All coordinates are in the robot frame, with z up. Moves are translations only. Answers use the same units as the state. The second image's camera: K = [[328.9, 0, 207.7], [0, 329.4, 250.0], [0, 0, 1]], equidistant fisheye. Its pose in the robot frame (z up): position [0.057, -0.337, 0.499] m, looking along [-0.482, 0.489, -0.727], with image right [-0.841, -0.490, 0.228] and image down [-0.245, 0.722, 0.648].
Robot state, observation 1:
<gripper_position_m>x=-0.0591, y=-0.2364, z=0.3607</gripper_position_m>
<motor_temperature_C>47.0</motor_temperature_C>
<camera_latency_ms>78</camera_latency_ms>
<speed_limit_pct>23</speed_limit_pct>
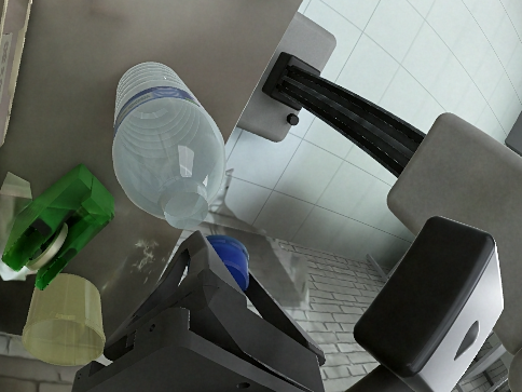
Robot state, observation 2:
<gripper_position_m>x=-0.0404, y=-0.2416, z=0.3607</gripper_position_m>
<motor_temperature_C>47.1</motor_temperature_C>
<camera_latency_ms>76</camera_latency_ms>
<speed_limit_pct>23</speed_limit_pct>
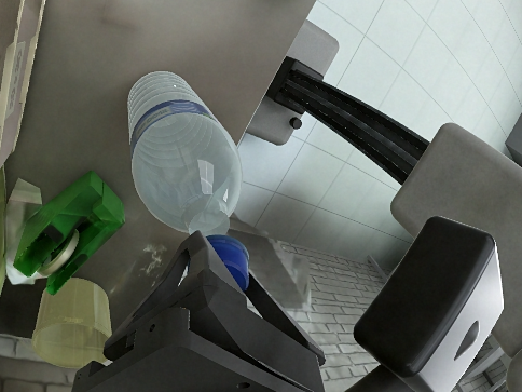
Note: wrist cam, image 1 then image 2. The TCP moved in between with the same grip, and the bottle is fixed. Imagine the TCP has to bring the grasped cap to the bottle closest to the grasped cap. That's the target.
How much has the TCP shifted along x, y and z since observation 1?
x=0.0187, y=-0.0052, z=0.0000
